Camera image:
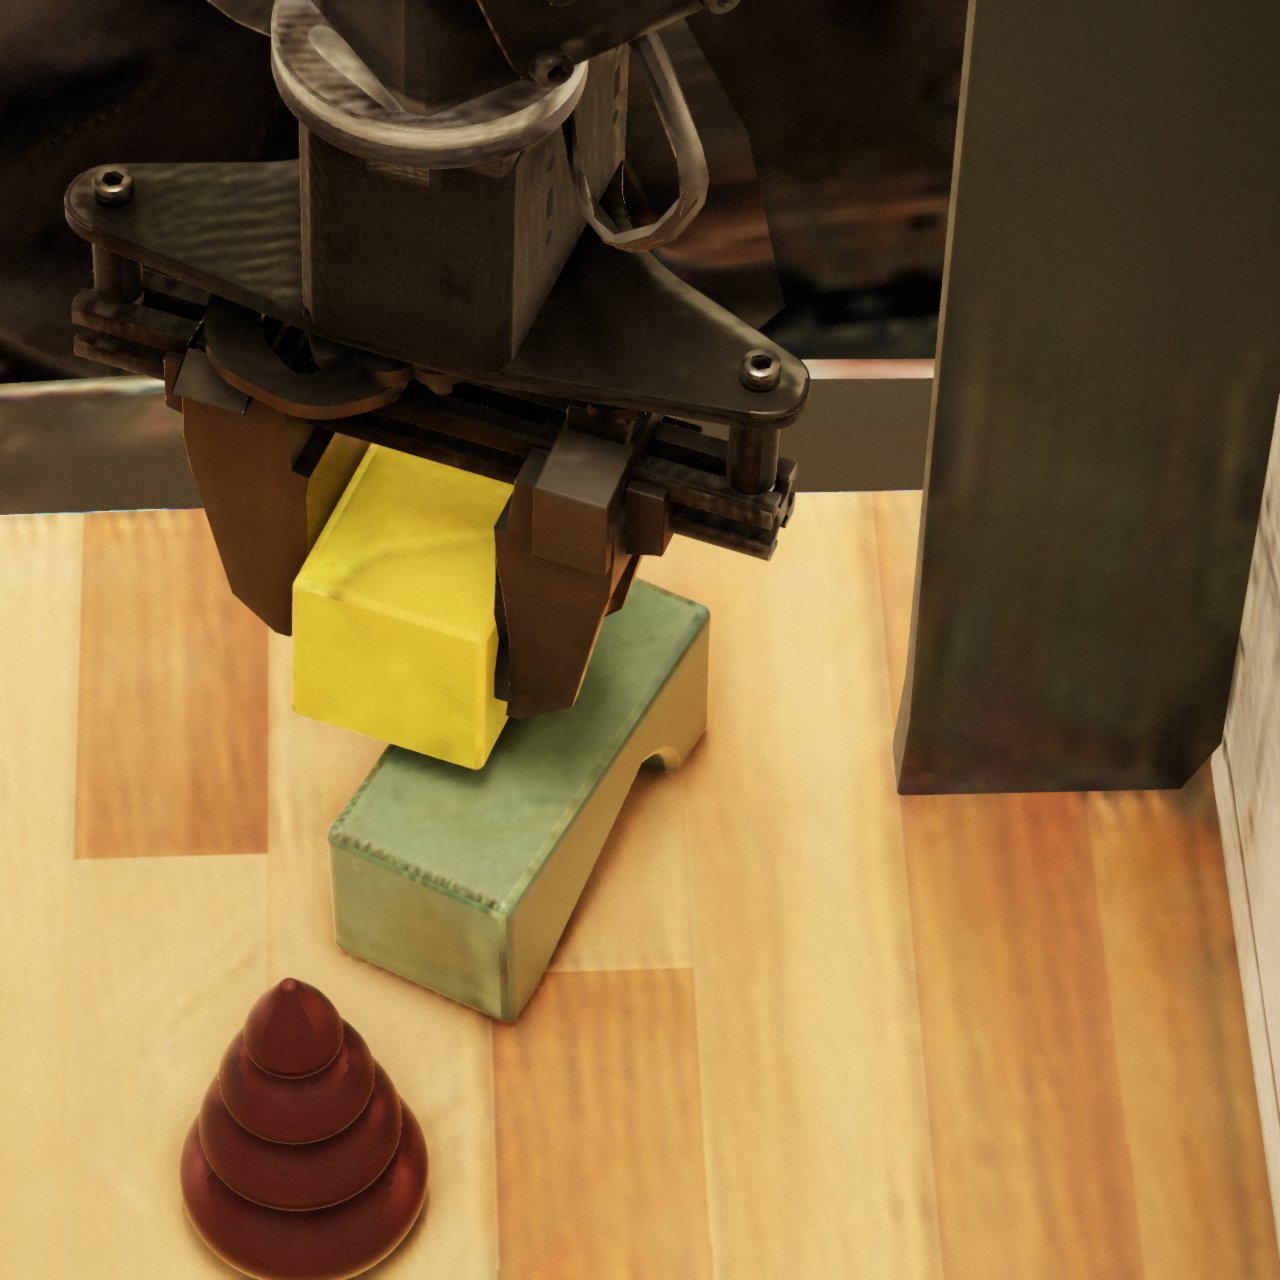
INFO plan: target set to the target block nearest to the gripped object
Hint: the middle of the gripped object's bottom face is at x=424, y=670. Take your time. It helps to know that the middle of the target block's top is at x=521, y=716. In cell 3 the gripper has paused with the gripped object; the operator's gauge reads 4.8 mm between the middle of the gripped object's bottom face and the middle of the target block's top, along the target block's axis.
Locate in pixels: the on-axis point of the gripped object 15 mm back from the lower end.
x=424, y=601
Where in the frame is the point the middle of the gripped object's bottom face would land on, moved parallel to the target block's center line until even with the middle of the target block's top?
x=425, y=691
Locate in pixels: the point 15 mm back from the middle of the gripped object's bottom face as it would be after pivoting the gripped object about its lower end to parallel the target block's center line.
x=421, y=605
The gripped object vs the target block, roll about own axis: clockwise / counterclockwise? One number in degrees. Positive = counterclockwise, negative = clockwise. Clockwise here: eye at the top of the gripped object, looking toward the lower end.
7.3
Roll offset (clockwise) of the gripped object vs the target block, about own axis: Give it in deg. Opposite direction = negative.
-7.3
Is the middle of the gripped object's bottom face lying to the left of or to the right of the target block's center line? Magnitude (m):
0.0136 m left
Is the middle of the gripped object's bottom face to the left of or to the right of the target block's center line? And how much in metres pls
0.0136 m left
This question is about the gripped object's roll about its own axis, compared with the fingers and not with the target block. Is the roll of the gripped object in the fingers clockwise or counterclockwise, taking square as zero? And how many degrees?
0.1° clockwise
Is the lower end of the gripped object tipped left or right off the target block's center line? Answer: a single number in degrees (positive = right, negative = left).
-1.5
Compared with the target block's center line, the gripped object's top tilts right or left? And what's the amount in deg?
1.5° right
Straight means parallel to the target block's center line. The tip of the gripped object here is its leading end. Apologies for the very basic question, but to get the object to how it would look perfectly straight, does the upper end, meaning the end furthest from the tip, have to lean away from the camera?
No
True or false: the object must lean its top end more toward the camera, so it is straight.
True
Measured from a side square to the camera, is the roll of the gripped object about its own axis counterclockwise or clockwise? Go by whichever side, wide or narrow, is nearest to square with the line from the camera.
clockwise
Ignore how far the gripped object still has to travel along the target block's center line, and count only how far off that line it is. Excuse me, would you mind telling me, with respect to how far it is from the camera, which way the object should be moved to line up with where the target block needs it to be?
Nearer the camera
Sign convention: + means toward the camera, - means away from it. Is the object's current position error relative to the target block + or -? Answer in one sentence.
The error is -.
